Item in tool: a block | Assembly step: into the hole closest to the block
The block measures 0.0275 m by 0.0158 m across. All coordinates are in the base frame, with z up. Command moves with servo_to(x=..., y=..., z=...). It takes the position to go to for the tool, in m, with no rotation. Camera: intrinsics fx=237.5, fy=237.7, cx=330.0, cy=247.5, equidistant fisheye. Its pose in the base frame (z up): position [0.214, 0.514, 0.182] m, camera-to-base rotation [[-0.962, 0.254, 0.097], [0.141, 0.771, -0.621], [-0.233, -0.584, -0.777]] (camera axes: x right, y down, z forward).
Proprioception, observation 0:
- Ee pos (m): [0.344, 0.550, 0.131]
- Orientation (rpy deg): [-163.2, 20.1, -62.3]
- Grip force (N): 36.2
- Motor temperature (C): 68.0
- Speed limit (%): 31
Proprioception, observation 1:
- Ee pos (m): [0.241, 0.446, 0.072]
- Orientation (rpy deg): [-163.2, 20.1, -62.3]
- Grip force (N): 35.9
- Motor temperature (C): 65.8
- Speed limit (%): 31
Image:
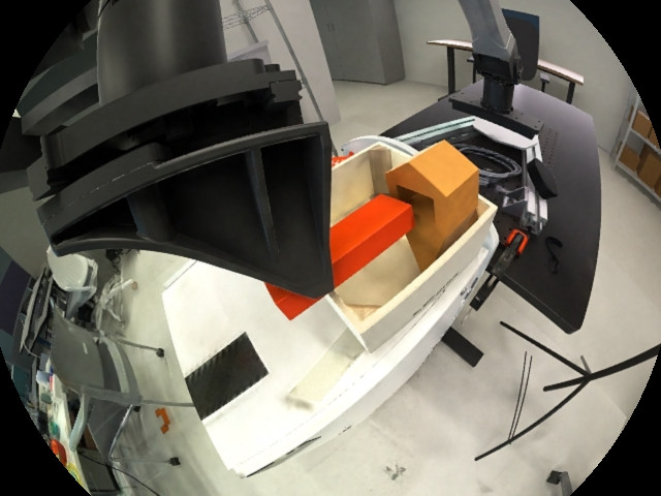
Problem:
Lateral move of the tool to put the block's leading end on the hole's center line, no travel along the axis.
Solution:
servo_to(x=0.237, y=0.454, z=0.079)
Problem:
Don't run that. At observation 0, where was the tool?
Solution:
[0.344, 0.550, 0.131]
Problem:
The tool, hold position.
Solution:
servo_to(x=0.241, y=0.446, z=0.072)
